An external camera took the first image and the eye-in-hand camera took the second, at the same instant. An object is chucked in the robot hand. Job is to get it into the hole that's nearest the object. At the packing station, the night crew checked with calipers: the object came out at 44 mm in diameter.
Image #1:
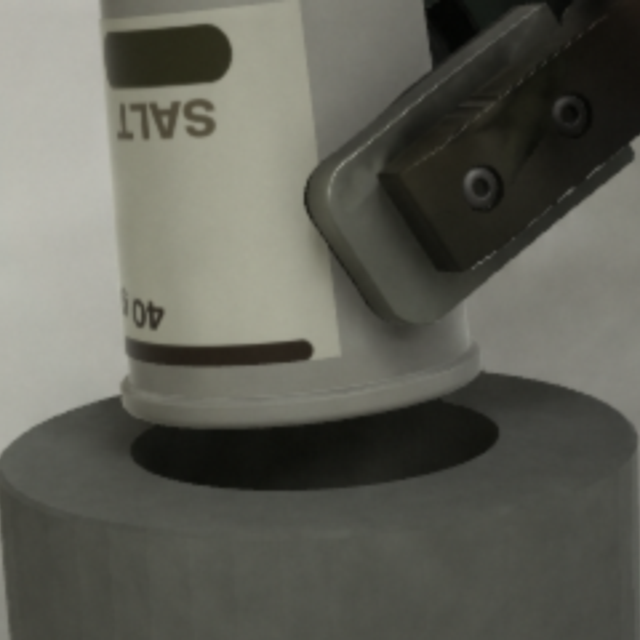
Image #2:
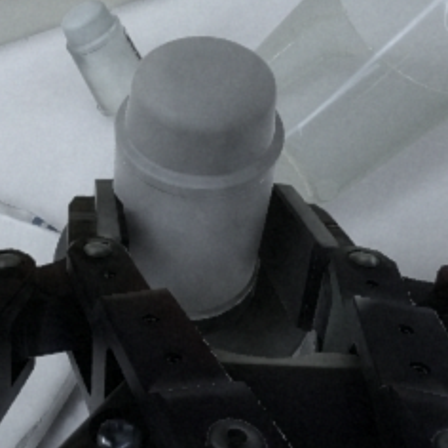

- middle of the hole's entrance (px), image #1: [313, 438]
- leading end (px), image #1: [302, 390]
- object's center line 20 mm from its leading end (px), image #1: [285, 227]
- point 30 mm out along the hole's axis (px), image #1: [300, 196]
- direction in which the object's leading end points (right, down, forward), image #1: [0.11, 0.98, 0.18]
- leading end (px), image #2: [180, 253]
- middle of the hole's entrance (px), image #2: [178, 266]
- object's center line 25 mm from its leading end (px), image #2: [188, 201]
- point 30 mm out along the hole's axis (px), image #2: [180, 208]
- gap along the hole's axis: 6.2 mm
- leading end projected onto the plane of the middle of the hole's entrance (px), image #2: [180, 263]
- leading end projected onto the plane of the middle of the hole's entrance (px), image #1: [304, 438]
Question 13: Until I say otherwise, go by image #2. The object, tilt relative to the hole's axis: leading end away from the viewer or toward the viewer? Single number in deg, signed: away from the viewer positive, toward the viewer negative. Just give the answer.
-1.5
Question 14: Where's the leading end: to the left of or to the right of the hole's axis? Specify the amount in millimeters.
right, 0.4 mm
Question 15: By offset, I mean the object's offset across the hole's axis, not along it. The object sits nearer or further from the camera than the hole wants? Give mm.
Further, 1.0 mm.
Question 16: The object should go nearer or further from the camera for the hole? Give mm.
Nearer, 1.0 mm.
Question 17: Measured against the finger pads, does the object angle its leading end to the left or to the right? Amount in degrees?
right, 4.6°
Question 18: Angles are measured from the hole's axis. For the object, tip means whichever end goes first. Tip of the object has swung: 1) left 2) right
1
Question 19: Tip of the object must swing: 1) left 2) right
2
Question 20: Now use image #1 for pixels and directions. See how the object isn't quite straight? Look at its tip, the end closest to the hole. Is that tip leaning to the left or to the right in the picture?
Right
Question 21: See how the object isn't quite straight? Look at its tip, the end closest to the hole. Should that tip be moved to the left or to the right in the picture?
Left
